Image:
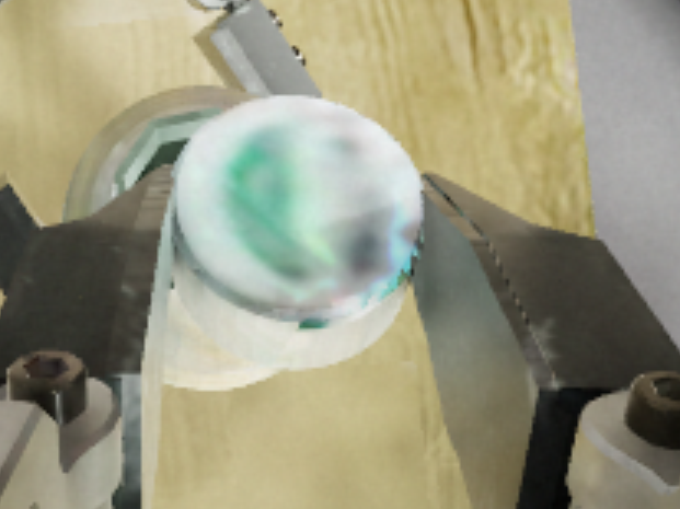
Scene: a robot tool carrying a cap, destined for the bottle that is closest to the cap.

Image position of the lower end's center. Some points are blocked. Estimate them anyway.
[288, 259]
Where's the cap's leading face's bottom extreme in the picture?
[293, 371]
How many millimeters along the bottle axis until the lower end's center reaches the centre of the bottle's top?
Unclear from nearly end-on: probably 7 to 24 mm. A look from the side would settle it.
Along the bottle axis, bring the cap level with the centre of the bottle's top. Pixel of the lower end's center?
[279, 270]
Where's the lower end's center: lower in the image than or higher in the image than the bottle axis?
Lower
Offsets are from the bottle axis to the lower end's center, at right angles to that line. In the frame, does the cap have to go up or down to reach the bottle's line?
It has to go up in the frame.
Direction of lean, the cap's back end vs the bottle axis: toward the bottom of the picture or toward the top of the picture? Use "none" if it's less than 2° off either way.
Up
